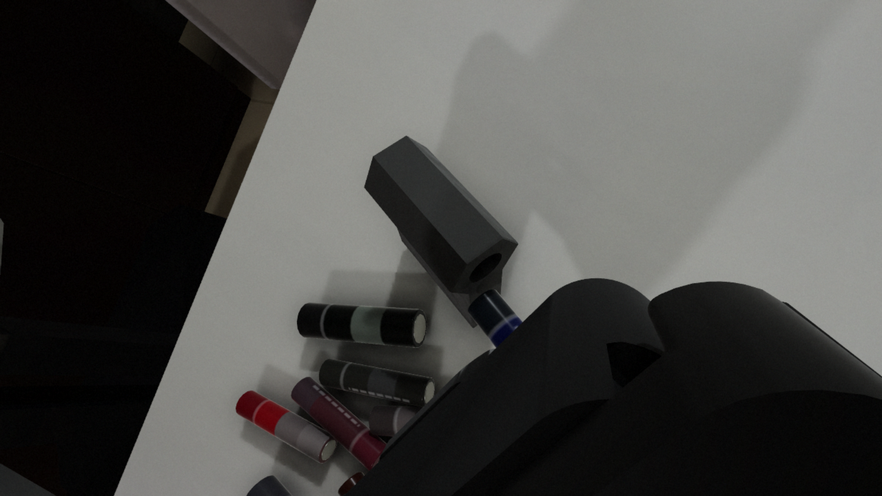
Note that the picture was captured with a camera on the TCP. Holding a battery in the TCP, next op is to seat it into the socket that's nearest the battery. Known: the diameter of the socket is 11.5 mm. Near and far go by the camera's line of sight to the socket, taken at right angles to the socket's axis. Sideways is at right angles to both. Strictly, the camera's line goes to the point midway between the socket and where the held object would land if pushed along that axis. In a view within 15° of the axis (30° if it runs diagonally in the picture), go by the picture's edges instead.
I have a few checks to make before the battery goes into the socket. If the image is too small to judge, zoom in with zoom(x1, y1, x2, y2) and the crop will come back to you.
zoom(400, 240, 520, 360)
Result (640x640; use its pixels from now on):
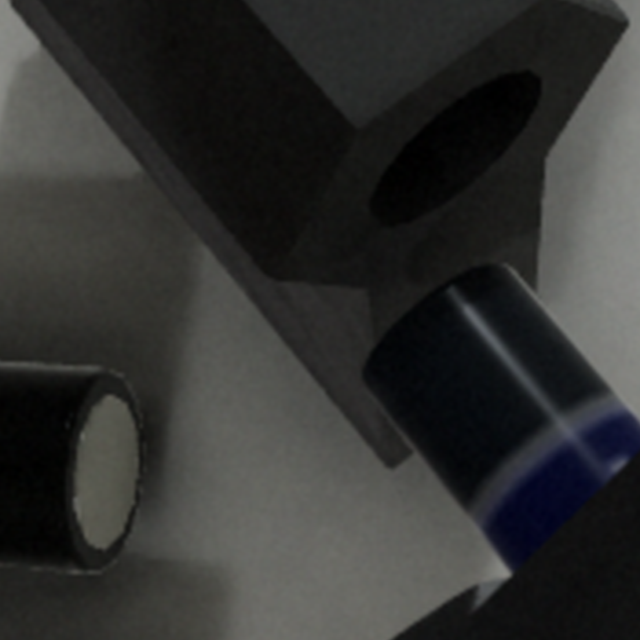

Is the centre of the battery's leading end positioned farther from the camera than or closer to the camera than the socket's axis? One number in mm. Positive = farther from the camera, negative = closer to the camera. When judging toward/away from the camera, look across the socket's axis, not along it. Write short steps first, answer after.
Leading end at [422, 309], socket at [455, 150]
Gap along the axis ≈ 3.1 mm
Pushed straight in, it lands at [387, 267]
Its miss has a component of 44.0 px farther from the camera
Scale that way ≈ 6.12 px/mm
Offset = 44.0 / 6.12 = 7.2 mm
So: 7.2

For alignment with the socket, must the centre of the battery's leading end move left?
no
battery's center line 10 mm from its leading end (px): [538, 449]
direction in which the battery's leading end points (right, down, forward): [-0.58, -0.70, 0.42]
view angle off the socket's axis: 70 degrees
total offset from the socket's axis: 10.0 mm
